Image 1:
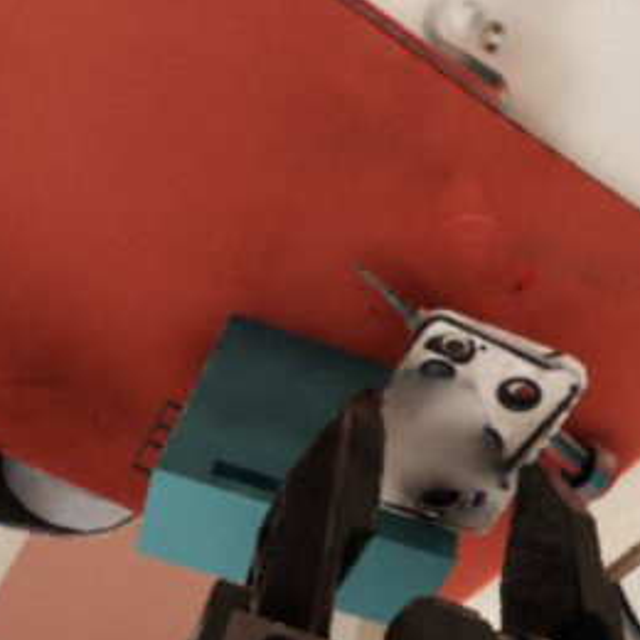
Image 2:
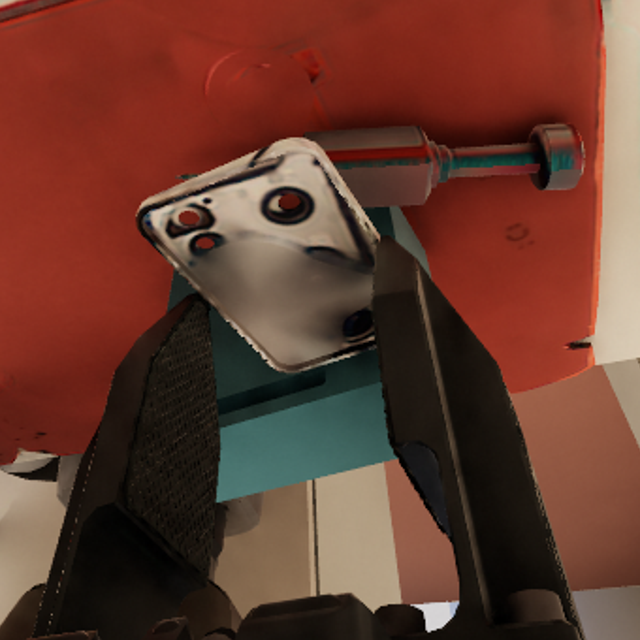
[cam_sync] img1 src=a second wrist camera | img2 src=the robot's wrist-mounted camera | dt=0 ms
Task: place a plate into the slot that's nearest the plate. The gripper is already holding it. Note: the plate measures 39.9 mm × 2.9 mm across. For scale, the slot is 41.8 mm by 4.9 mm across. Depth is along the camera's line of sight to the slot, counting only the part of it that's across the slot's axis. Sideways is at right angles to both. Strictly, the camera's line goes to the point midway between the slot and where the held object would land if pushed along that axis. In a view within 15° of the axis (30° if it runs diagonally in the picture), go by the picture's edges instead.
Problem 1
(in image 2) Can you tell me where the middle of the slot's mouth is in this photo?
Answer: [250, 397]
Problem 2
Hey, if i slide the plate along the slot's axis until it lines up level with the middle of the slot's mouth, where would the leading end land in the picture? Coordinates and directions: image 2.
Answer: [359, 353]
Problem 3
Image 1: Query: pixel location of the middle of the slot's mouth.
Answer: [294, 491]
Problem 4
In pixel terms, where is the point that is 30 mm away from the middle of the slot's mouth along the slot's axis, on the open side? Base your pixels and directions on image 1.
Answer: [328, 408]
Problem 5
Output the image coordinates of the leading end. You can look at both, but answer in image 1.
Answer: [411, 514]
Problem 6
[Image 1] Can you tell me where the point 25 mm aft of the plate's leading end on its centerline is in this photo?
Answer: [448, 452]
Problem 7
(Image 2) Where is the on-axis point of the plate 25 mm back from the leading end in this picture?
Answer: [308, 290]
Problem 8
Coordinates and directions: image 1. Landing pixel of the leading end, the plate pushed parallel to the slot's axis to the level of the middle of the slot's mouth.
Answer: [409, 518]
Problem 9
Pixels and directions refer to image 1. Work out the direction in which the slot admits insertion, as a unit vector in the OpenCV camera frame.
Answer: [-0.36, 0.72, 0.60]
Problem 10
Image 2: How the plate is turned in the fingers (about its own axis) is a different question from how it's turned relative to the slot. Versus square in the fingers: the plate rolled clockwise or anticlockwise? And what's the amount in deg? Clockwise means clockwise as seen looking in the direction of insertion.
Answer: 0°
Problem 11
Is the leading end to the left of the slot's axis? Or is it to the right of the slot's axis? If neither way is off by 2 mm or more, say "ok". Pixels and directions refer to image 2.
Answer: right
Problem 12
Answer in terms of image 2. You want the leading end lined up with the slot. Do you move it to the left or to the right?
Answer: left
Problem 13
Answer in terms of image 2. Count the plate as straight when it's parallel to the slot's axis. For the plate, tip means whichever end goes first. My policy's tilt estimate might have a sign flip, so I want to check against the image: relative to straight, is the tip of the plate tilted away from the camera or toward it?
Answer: The tip is tilted away from the camera.
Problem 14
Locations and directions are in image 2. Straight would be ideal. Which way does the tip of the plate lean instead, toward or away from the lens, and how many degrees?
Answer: Away from the lens, 2°
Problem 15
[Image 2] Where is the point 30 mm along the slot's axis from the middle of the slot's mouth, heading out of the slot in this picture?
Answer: [182, 332]
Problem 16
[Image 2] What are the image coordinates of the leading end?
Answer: [356, 350]
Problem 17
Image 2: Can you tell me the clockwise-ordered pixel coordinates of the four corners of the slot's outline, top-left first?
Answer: [183, 409], [324, 366], [325, 383], [180, 427]
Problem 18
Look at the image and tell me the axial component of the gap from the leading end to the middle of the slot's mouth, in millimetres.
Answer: 1.7
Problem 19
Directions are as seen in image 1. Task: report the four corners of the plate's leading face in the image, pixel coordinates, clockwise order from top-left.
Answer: [346, 489], [476, 529], [476, 538], [344, 498]
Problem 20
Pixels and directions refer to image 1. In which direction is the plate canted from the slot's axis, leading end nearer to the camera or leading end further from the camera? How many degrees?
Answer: 1° further
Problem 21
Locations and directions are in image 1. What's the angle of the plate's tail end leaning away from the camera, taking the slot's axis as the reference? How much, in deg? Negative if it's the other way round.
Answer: -1
